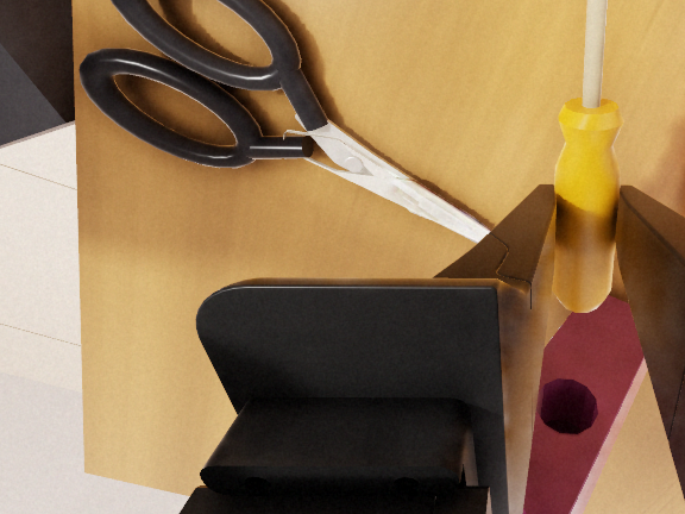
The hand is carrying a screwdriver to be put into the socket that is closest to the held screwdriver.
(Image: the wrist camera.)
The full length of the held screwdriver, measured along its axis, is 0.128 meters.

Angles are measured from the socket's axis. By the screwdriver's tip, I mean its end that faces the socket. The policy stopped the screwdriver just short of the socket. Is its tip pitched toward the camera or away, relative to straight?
Its tip is pitched away from the camera.
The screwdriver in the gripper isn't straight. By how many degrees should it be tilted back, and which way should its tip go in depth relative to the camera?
4°, tip toward the camera
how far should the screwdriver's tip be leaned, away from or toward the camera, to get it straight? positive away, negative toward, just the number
-4°
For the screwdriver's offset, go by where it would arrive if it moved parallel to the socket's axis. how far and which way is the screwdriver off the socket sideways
1.2 mm left
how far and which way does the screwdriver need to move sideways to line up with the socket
1.2 mm right
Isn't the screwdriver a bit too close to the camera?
No
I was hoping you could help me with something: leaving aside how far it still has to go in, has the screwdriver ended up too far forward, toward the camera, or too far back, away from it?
back
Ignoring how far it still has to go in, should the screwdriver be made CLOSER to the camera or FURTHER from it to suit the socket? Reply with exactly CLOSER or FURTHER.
CLOSER
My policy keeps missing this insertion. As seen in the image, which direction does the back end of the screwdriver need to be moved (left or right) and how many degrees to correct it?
Right, 4 degrees
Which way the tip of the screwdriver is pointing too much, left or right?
It points too much to the right.
